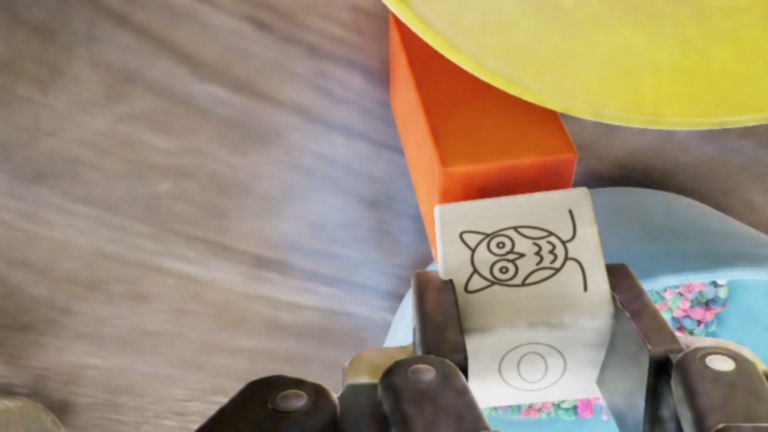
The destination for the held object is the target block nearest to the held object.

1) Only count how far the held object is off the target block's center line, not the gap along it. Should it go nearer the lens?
Yes
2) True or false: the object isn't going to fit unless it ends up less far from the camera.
True
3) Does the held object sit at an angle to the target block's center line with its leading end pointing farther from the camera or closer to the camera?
Closer
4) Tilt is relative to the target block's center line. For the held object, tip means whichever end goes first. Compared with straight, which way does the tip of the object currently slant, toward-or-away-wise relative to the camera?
Toward the camera
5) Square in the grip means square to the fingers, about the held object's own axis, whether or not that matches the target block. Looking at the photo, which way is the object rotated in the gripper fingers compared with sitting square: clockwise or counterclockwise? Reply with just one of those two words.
counterclockwise
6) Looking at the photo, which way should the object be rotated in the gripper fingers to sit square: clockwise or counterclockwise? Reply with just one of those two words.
clockwise
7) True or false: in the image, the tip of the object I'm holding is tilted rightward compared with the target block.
True
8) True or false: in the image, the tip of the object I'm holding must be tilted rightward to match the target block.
False
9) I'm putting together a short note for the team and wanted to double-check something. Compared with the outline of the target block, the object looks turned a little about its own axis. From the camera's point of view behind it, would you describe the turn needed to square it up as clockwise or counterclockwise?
Clockwise
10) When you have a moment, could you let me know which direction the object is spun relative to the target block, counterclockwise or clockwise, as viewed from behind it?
Counterclockwise
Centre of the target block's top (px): [504, 213]
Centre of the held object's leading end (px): [514, 239]
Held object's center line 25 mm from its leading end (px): [529, 345]
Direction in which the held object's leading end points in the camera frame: [-0.02, -0.78, 0.63]
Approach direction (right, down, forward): [-0.16, -0.69, 0.70]
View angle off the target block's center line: 47 degrees
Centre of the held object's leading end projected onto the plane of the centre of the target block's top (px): [505, 215]
